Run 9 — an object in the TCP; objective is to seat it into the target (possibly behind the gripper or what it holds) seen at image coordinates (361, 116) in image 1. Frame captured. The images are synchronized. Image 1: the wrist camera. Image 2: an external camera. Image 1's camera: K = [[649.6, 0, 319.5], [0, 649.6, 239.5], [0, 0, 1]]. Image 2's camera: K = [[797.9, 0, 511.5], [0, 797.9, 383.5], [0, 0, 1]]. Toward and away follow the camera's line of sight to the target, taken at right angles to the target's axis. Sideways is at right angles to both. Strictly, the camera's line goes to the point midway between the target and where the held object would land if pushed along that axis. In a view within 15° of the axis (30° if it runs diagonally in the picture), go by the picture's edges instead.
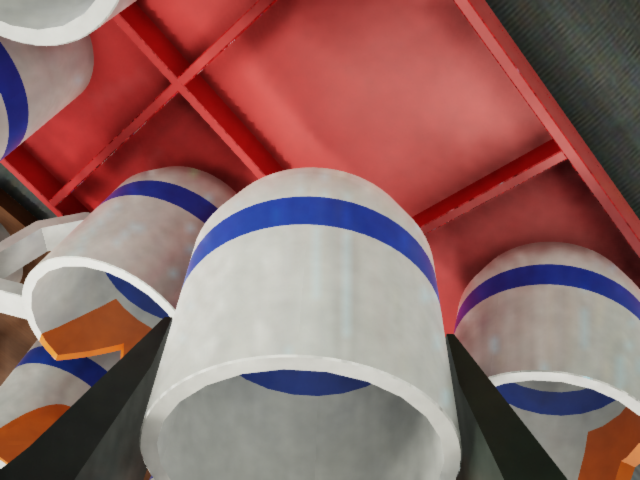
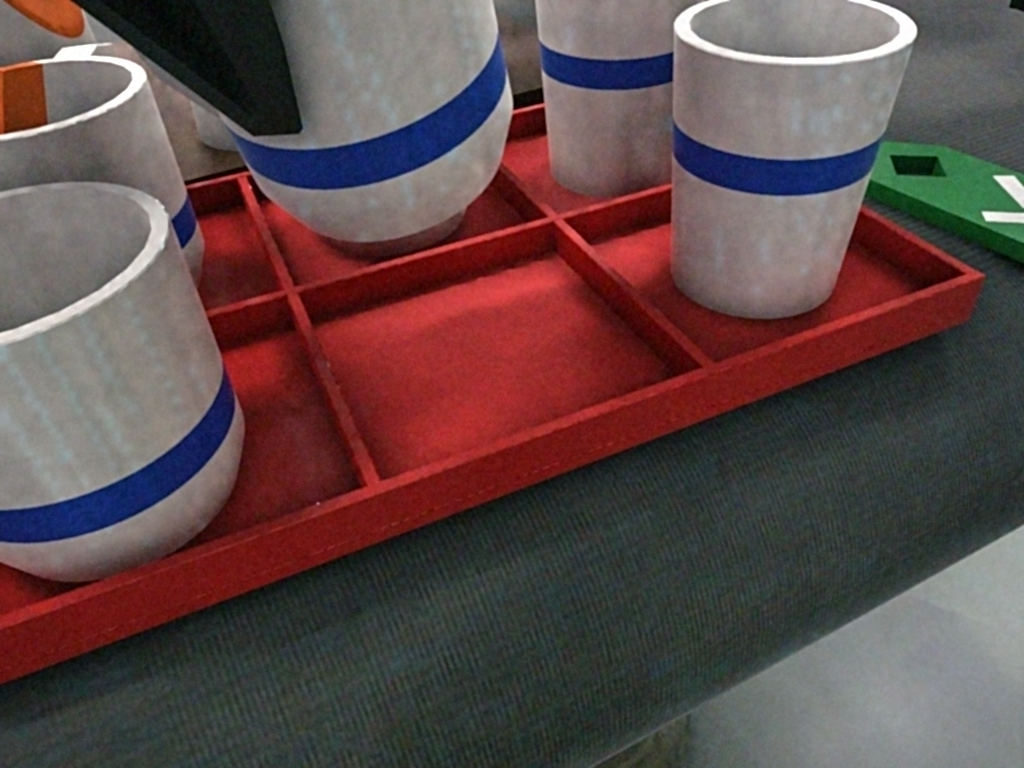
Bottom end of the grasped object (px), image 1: (314, 250)
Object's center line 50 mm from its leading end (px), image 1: (302, 423)
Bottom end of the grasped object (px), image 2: (394, 164)
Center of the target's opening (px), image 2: (483, 326)
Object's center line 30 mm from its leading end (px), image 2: (348, 36)
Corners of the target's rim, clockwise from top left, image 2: (296, 291), (553, 220), (705, 367), (380, 482)
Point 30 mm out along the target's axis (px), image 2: (472, 215)
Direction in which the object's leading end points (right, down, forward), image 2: [0.18, 0.59, 0.79]
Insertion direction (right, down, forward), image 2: [0.06, 0.76, 0.65]
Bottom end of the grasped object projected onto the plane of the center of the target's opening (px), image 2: (418, 311)
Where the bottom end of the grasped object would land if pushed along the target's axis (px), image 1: (353, 172)
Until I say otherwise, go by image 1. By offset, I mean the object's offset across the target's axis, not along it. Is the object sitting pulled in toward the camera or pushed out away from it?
Pushed out away from the camera, 17 mm.
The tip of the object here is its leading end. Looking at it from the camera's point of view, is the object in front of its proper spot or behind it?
behind
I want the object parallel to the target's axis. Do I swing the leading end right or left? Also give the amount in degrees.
Right, 14°
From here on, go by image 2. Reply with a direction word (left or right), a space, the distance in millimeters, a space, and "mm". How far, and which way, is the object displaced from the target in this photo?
left 15 mm
